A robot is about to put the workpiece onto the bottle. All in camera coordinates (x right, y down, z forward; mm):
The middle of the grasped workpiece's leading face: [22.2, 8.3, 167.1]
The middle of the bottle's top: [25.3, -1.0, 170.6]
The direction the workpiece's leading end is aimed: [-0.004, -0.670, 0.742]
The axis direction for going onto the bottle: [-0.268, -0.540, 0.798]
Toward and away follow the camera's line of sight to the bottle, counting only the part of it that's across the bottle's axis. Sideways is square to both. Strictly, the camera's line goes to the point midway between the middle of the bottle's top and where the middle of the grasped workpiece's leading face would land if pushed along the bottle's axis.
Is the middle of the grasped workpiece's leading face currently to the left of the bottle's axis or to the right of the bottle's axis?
Left
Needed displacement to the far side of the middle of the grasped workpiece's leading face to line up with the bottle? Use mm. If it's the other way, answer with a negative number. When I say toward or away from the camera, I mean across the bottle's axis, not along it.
-2
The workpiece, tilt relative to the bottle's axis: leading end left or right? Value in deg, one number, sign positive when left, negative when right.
-17
